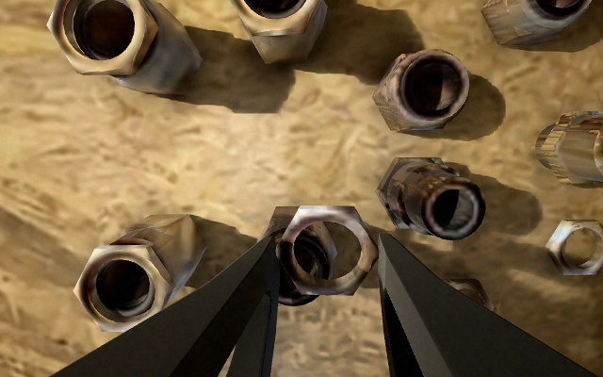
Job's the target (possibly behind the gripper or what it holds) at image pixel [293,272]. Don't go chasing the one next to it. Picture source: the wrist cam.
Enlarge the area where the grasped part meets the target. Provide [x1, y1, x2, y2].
[190, 120, 420, 350]
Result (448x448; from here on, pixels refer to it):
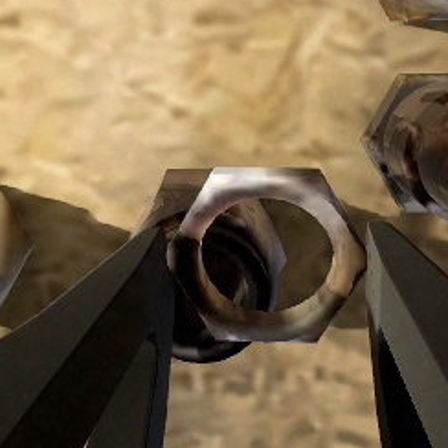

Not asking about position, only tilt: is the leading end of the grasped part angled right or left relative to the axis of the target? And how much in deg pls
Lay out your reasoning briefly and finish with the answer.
Leading end at [266, 251]
10 mm back along its center line: [265, 282]
If it were straight, that would be at [272, 272]
The difference has a component of 7.7 px left
At about 7.62 px/mm, that's 7.7 / 7.62 = 1.0 mm
Its tail end leans asin(1.0 / 10) = 6° that way, so its leading end points right
Final answer: right, 6°

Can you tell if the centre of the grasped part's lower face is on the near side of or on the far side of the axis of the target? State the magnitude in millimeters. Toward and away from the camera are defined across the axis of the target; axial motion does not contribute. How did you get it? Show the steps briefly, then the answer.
Leading end at [266, 251], target at [201, 298]
Gap along the axis ≈ 6.4 mm
Pushed straight on, it lands at [263, 239]
Its miss has a component of 52.8 px to the near side
Scale that way ≈ 6.34 px/mm
Offset = 52.8 / 6.34 = 8.3 mm
Final answer: near side, 8.3 mm

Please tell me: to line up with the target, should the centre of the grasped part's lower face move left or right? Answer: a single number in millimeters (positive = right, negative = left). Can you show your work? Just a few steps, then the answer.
Leading end at [266, 251], target at [201, 298]
Gap along the axis ≈ 6.4 mm
Pushed straight on, it lands at [263, 239]
Its miss has a component of 67.1 px right
Scale that way ≈ 6.53 px/mm
Offset = 67.1 / 6.53 = 10.3 mm
Final answer: -10.3

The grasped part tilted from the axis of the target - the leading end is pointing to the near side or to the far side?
near side

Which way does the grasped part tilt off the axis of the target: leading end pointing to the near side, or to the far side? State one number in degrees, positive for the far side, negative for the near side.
-7

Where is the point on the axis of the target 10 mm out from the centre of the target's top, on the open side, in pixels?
[200, 322]

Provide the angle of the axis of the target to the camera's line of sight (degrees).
19°

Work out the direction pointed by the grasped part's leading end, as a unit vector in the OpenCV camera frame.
[0.08, -0.26, 0.96]

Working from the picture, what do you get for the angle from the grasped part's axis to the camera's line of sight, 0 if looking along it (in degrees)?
24°

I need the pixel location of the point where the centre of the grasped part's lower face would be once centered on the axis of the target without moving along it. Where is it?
[200, 312]
